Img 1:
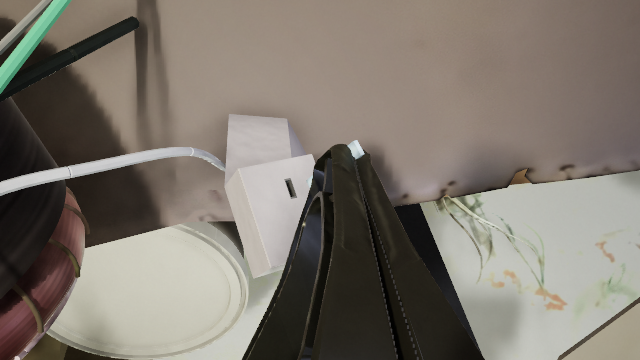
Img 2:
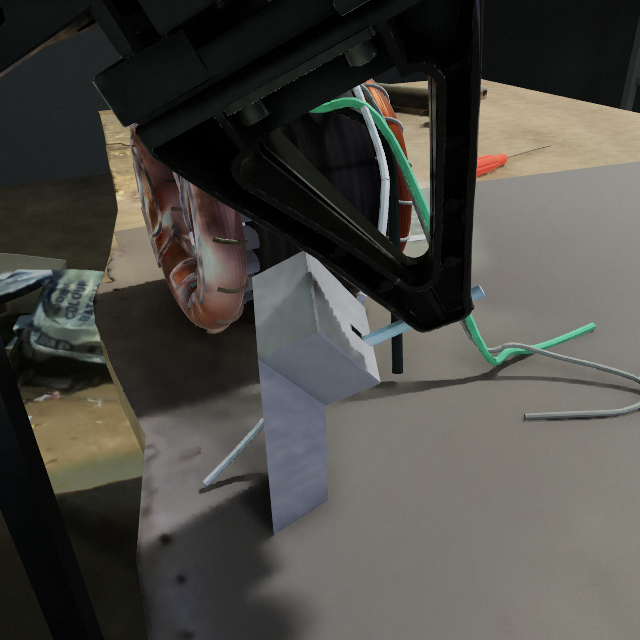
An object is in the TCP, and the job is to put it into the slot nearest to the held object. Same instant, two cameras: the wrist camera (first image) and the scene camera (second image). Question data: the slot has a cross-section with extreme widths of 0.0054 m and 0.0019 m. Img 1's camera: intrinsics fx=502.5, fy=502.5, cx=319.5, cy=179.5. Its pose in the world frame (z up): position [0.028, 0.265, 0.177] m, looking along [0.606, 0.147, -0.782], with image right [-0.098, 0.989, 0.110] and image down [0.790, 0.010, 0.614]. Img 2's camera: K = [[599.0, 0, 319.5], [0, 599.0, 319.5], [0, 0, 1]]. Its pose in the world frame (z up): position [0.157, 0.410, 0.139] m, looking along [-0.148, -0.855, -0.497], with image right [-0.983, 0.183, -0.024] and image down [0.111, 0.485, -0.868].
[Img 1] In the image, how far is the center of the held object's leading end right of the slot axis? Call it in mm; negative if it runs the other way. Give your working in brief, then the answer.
Leading end at (310, 186), slot at (290, 188)
Gap along the axis ≈ 2.7 mm
Pushed straight in, it lands at (307, 189)
Its miss has a component of 16.7 px right
Scale that way ≈ 3.05 px/mm
Offset = 16.7 / 3.05 = 5.5 mm
So: 5.5
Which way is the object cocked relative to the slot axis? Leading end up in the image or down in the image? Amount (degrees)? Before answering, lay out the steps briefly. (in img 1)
Leading end at (310, 186)
30 mm back along its center line: (356, 149)
If it were straight, that would be at (356, 148)
The difference has a component of 0.6 px down in the image
At about 3.54 px/mm, that's 0.6 / 3.54 = 0.2 mm
Its back end leans asin(0.2 / 30) = 0° that way
So: 0°
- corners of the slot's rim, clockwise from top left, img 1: (285, 180), (290, 179), (296, 195), (290, 197)
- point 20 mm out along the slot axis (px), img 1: (316, 164)
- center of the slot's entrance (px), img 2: (356, 332)
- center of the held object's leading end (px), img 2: (366, 341)
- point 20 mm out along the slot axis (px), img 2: (425, 301)
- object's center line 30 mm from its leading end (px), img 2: (476, 293)
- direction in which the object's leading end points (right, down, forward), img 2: [-0.84, 0.40, 0.36]
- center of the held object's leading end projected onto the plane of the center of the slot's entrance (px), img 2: (356, 345)
